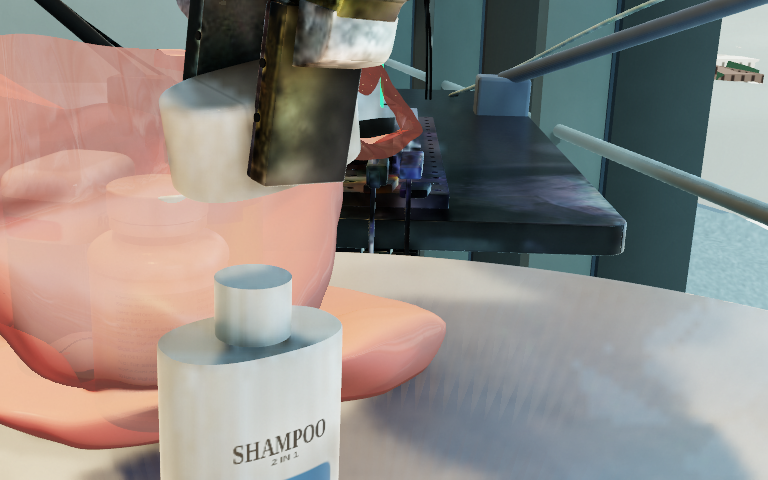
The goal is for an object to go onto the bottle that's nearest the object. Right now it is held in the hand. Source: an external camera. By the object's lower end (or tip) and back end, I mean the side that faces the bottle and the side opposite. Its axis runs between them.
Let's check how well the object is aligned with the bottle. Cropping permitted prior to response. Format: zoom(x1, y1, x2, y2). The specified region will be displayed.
zoom(100, 50, 410, 360)
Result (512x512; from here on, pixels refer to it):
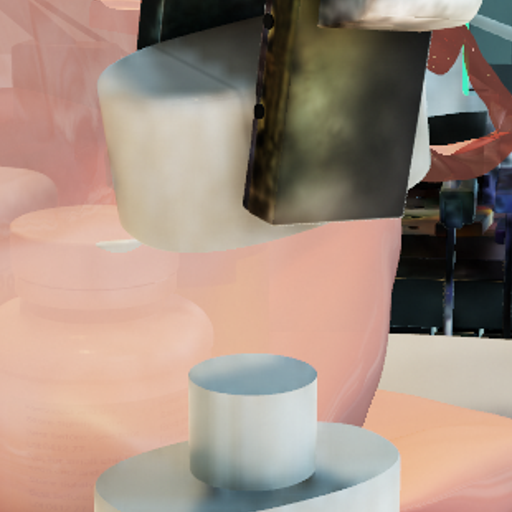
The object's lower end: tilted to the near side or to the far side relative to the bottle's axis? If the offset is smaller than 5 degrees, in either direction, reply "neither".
Far side
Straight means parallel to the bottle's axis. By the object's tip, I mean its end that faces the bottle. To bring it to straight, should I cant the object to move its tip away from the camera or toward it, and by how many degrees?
Tip toward the camera, 11.9°
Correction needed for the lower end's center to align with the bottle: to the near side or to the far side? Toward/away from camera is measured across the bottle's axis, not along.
Near side
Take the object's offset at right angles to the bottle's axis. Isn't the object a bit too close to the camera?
No
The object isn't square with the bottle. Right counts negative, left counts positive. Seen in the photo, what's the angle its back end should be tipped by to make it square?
-6.6°
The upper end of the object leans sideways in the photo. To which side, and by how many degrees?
Left, 6.6°
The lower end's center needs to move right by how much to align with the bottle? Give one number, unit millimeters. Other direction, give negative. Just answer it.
-3.6
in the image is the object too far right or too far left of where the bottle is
too far right
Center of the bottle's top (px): [253, 373]
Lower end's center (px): [280, 189]
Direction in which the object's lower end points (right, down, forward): [0.04, 0.87, 0.49]
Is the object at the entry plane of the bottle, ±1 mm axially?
No
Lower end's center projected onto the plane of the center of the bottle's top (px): [278, 360]
